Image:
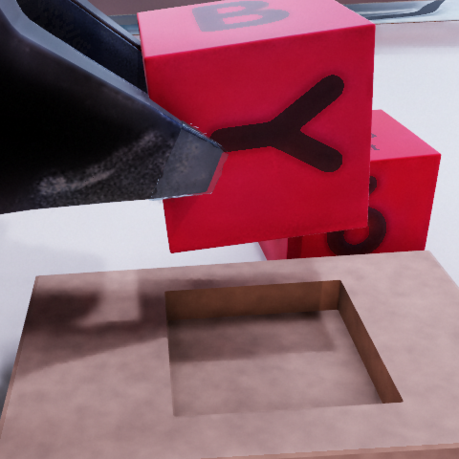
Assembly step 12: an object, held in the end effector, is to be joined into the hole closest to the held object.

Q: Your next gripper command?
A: Swing the object's tail end 3° right, pivoting on its bottom. Move the object 5.6 mm right and 24.2 mm toward the camera. Then guide it straight in.
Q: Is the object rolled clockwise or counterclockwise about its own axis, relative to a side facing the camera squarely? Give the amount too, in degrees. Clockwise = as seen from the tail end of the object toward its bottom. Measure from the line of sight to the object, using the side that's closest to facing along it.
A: Counterclockwise, 9°
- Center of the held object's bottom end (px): [250, 198]
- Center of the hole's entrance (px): [267, 339]
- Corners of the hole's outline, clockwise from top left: [164, 291], [340, 279], [404, 402], [173, 416]
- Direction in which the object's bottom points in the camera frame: [0.13, 0.85, 0.51]
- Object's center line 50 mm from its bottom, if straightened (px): [253, 15]
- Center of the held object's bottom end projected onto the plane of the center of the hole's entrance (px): [249, 291]
